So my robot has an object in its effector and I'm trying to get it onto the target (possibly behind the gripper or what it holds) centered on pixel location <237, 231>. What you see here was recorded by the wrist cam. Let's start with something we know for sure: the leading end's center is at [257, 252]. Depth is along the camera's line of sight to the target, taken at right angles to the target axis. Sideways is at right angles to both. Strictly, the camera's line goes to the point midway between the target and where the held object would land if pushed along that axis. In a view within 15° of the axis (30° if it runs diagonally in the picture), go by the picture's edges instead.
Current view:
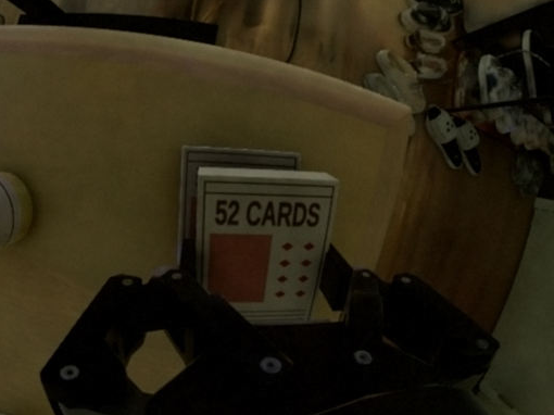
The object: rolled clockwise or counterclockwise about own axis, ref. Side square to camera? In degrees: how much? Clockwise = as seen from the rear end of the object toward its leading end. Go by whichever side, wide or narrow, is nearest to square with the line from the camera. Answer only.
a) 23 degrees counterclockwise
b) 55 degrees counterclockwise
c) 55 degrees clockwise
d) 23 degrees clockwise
d

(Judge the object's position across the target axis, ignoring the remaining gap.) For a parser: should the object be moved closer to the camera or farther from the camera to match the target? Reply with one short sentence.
It should be moved closer to the camera.

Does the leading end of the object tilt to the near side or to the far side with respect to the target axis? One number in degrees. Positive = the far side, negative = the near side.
-8

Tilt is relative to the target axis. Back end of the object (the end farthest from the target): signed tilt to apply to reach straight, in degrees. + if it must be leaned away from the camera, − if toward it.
-8°

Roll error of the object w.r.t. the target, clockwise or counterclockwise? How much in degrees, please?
1 degree counterclockwise

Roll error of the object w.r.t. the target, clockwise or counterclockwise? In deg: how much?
1 degree counterclockwise

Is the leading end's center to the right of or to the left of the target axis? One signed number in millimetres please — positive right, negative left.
5.6

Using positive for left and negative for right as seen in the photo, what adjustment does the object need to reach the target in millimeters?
+5.6 mm
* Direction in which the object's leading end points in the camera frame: [-0.01, -0.29, 0.96]
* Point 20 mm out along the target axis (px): [240, 240]

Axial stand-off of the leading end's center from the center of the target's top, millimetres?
Hard to tell when looking along the axis: about 0 to 15 mm. A look from the side would help.
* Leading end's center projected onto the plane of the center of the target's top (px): [255, 247]
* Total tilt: 9 degrees
